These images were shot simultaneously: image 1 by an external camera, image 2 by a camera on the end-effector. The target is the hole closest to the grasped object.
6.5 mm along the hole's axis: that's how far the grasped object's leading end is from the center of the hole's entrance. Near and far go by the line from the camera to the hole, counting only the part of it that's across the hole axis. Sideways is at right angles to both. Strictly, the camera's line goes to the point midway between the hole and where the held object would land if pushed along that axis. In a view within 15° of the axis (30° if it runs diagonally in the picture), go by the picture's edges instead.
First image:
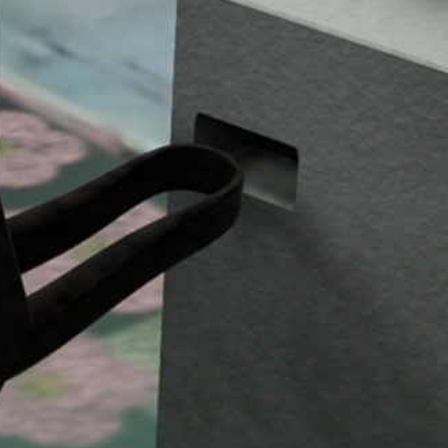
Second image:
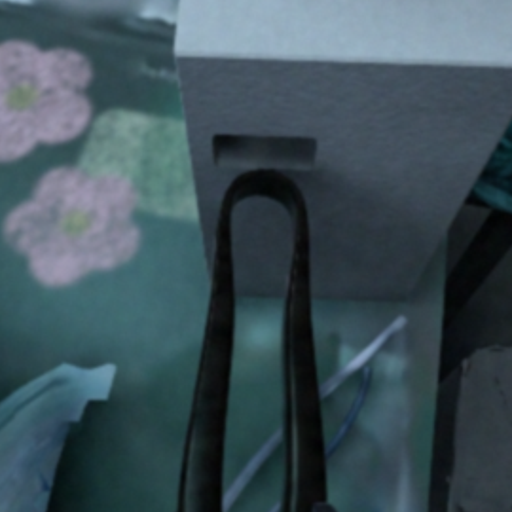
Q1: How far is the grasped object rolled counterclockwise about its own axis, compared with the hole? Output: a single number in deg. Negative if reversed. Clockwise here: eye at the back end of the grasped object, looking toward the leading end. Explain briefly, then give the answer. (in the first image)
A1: Across its leading end, its midline runs from (198,161) to (245,184)
Matched to the hole, that would run from (198,164) to (245,181)
So it's rolled about 6° clockwise
Answer: -6
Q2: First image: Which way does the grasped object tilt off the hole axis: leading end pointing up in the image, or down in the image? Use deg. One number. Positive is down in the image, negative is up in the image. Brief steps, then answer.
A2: Leading end at (221,172)
30 mm back along its center line: (106,237)
If it were straight, that would be at (106,237)
The difference has a component of 0.5 px down in the image
At about 6.5 px/mm, that's 0.5 / 6.5 = 0.1 mm
Its back end leans asin(0.1 / 30) = 0° that way
Answer: 0
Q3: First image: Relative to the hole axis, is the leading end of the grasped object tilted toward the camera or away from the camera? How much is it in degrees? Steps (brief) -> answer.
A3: Leading end at (221,172)
30 mm back along its center line: (106,237)
If it were straight, that would be at (106,237)
The difference has a component of 0.1 px toward the camera
At about 4.54 px/mm, that's 0.1 / 4.54 = 0.0 mm
Its back end leans asin(0.0 / 30) = 0° that way
Answer: 0 deg
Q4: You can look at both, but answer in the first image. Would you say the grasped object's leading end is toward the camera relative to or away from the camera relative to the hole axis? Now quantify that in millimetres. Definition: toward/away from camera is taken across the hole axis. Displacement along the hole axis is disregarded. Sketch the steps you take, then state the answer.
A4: The first image: leading end at (221,172), hole at (244,161)
The second image: leading end at (263,179), hole at (264,152)
Let g be the gap along the axis, d the offset away from the first image's camera, and s the offset downward in the first image
s ≈ -0.1 mm
In the first image it looks 4.2 mm out along the axis: 0.67 g + 0.74 d = 4.2
In the second image it looks 0.0 mm across the axis (right is positive): -0.75 d + 0.66 s = 0.0
Solving: g = 6.4 mm, d = -0.1 mm
Answer: toward, 0.1 mm
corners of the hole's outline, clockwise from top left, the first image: (195,110), (299,148), (294,212), (191,173)
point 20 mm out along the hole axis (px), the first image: (171,202)
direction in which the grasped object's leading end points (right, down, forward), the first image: [0.53, -0.34, 0.77]
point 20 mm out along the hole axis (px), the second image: (261,238)
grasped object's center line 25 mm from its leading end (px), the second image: (259,293)
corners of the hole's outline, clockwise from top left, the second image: (211,134), (318,137), (313,170), (214,166)
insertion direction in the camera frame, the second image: [0.03, -0.91, 0.41]
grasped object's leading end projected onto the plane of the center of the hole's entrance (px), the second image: (264,152)
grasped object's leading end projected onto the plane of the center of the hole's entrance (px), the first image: (245,160)
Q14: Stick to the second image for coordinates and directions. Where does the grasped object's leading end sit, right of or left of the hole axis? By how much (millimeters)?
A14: 0.0 mm
